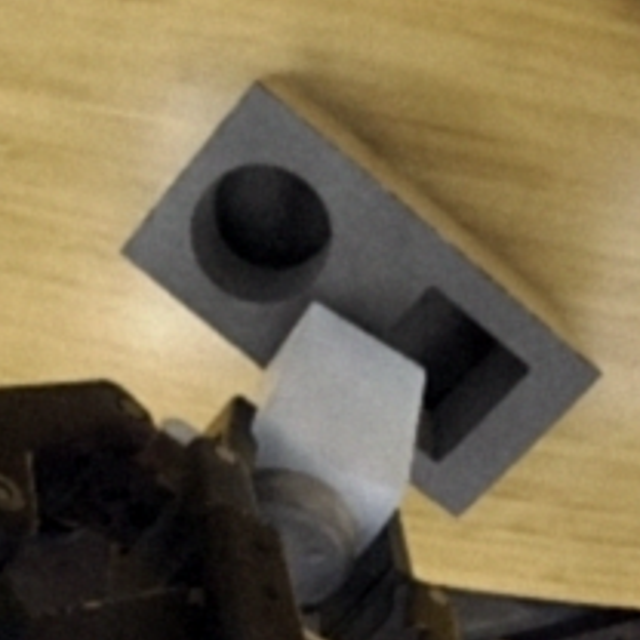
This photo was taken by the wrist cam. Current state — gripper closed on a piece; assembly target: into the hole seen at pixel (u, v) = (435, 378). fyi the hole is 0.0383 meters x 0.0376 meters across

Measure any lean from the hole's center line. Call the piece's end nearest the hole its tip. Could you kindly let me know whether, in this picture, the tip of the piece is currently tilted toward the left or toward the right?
The tip is tilted toward the right.
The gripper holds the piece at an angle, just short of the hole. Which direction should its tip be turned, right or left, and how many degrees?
Left, 8 degrees
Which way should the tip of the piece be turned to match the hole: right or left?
Left
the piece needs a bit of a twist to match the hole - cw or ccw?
cw
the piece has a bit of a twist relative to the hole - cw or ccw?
ccw
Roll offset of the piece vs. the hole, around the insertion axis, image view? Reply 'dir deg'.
ccw 8
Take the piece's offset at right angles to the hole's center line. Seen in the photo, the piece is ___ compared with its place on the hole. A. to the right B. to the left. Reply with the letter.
B
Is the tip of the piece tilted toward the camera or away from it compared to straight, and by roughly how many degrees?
Toward the camera, 8°
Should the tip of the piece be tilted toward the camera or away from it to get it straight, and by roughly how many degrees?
Away from the camera, 8°
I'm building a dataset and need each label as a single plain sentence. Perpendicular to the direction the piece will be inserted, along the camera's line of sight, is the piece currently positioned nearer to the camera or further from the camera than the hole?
It is positioned nearer to the camera.
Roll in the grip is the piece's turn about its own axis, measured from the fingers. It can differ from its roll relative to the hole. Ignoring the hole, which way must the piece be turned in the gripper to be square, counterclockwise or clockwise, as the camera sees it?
It must be turned clockwise in the gripper.
